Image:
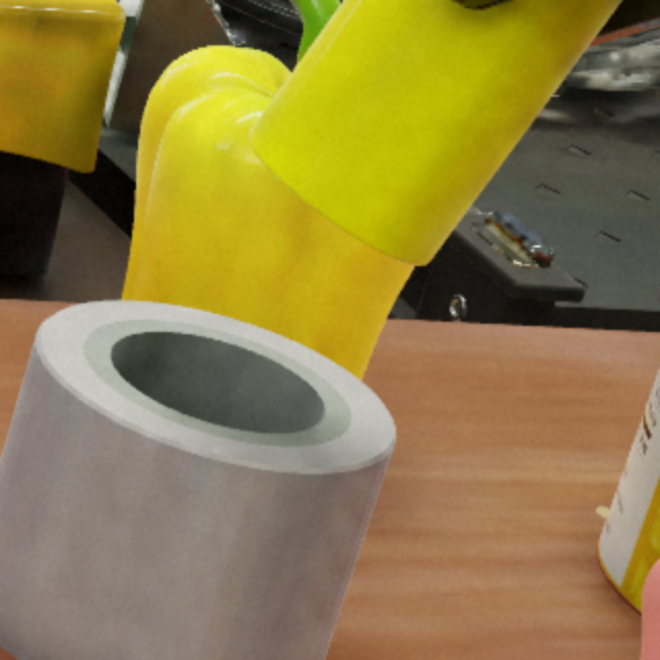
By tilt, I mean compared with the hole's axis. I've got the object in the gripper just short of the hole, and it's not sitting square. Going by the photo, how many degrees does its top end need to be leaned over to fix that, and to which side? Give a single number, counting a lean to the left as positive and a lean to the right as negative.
18.2°
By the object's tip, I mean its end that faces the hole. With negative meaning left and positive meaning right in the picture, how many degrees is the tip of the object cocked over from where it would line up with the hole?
-18.2°
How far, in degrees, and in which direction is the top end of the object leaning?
18.2° to the right
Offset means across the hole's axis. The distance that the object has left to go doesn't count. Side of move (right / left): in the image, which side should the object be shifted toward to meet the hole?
Left
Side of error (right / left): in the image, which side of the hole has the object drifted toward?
Right
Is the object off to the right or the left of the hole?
It's off to the right.
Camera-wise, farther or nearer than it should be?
Nearer
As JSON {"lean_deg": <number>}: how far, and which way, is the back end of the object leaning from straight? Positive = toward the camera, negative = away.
{"lean_deg": -6.4}
